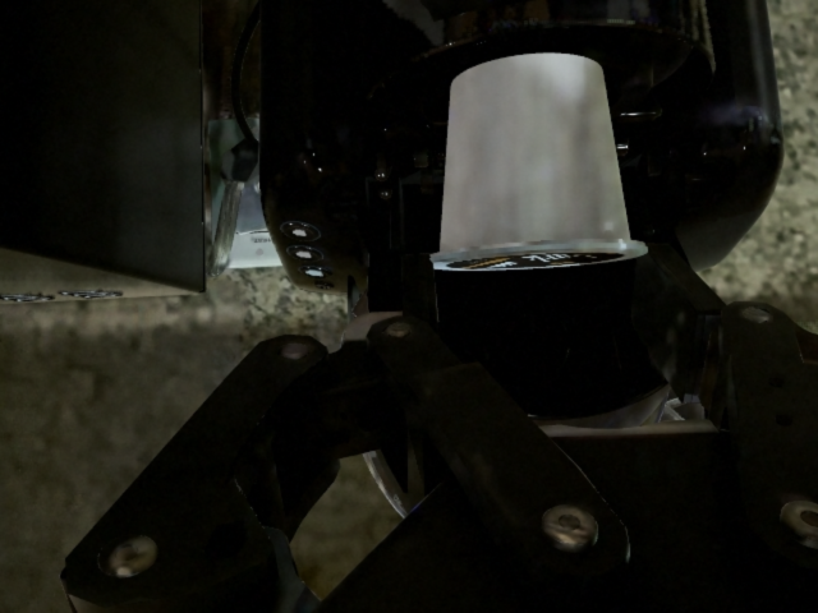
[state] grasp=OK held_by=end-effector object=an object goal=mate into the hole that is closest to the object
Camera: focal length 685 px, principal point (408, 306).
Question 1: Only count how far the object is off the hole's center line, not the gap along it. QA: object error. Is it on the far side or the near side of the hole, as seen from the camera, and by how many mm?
Near side, 30 mm
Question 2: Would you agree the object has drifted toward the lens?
Yes
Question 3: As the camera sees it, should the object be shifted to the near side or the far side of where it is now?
the far side
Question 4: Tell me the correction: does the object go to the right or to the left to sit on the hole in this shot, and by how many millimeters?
To the right, 2 millimeters
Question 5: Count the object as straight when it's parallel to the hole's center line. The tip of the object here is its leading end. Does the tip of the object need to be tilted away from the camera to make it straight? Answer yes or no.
yes
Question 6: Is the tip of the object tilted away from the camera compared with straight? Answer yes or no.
no
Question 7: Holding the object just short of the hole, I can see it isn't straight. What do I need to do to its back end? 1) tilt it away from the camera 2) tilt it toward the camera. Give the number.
2
